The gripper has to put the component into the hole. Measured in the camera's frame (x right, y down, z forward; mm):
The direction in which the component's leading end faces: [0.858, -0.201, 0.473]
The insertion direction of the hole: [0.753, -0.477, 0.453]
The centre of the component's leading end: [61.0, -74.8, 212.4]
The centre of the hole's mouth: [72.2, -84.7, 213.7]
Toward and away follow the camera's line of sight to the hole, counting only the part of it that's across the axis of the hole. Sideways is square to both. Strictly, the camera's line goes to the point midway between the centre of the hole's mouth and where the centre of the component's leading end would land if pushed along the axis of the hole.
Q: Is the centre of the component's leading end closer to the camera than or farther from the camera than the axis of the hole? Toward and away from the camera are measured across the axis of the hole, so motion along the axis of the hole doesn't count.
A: Farther
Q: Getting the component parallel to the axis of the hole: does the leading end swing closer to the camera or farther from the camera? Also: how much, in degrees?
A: 1° farther
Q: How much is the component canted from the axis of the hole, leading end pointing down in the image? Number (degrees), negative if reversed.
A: 17
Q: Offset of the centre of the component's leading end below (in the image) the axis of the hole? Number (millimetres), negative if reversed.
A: 3.5
